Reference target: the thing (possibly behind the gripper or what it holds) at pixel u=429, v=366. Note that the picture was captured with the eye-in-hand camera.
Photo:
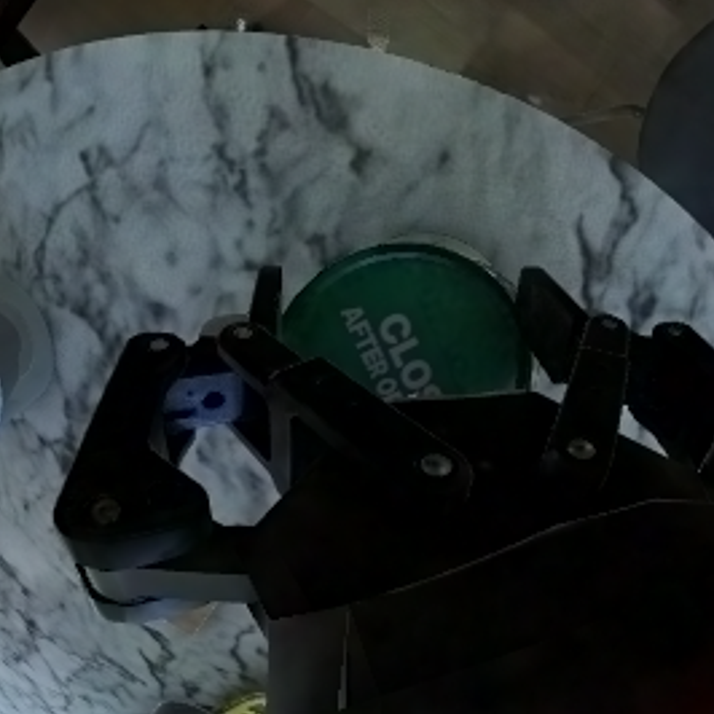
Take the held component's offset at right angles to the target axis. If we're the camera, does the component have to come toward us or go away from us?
away from us
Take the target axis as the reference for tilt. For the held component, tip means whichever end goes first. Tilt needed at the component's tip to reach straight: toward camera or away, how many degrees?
Toward, 9.3°
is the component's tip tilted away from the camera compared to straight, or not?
yes
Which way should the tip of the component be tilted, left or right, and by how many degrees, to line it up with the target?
Right, 11.6 degrees
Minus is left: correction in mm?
10 mm
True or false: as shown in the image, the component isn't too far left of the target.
False
